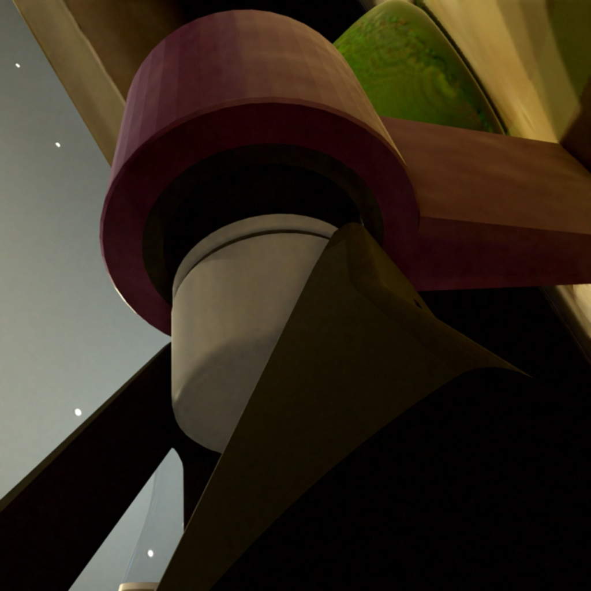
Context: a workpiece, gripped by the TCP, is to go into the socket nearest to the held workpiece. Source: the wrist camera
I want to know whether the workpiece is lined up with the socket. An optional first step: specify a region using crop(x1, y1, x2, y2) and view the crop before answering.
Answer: crop(80, 20, 440, 380)
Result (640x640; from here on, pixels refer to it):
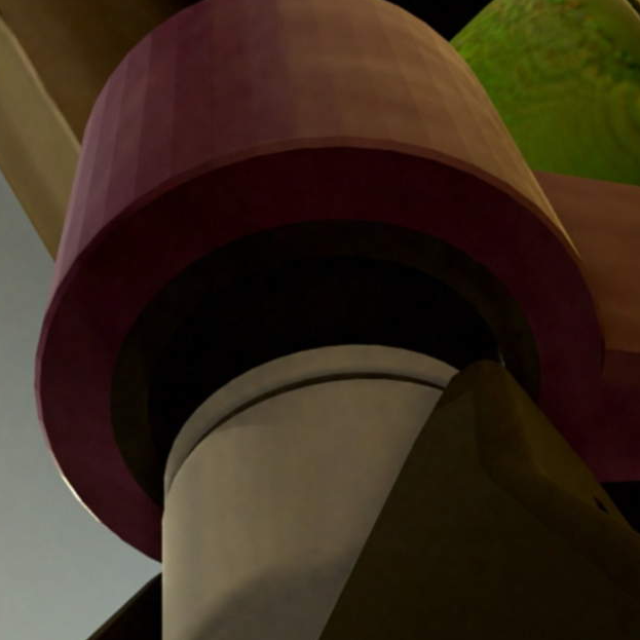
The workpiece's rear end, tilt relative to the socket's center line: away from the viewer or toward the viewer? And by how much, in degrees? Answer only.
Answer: away, 3°
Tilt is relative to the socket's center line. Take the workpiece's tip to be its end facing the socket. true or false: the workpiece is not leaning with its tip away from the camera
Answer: true
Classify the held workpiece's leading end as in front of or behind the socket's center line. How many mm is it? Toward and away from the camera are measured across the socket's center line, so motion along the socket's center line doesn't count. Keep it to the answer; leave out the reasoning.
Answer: behind, 4.5 mm
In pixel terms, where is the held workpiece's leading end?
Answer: [340, 480]
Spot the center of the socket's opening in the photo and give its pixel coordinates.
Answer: [331, 416]
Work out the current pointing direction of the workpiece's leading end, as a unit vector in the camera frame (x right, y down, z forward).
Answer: [-0.16, -0.72, 0.67]
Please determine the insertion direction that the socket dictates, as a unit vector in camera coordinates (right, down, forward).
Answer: [-0.14, -0.69, 0.71]
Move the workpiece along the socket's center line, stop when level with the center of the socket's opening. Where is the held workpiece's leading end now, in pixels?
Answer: [336, 454]
